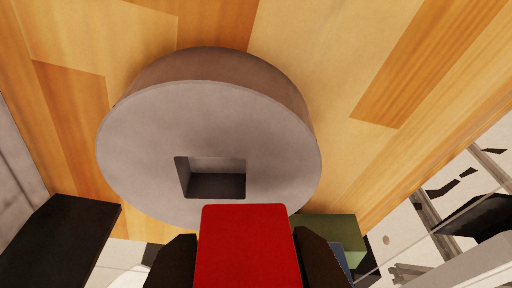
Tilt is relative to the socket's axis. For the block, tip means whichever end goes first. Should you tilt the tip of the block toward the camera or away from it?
toward

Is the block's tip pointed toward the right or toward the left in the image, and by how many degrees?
Toward the left, 3°

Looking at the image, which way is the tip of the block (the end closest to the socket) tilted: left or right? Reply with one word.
left

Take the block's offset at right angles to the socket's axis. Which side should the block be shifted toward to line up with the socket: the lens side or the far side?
the far side

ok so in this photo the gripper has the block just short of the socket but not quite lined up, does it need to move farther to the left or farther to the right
farther to the left

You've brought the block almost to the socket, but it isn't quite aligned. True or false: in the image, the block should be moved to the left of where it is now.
True

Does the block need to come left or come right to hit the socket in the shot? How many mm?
Left, 15 mm
